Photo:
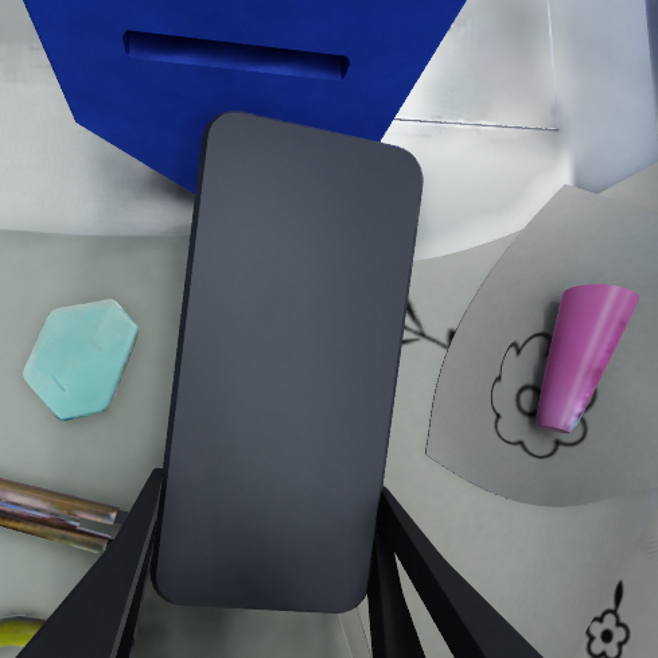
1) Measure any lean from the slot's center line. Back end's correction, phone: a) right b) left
a

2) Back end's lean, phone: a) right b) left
b

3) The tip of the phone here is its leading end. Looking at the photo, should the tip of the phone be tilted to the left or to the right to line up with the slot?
To the left.

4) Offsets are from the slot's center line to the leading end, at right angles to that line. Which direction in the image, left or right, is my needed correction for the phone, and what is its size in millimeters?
Left, 26.6 mm

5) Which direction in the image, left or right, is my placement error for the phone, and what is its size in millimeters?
Right, 26.6 mm

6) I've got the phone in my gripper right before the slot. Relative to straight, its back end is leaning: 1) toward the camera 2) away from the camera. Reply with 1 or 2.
2
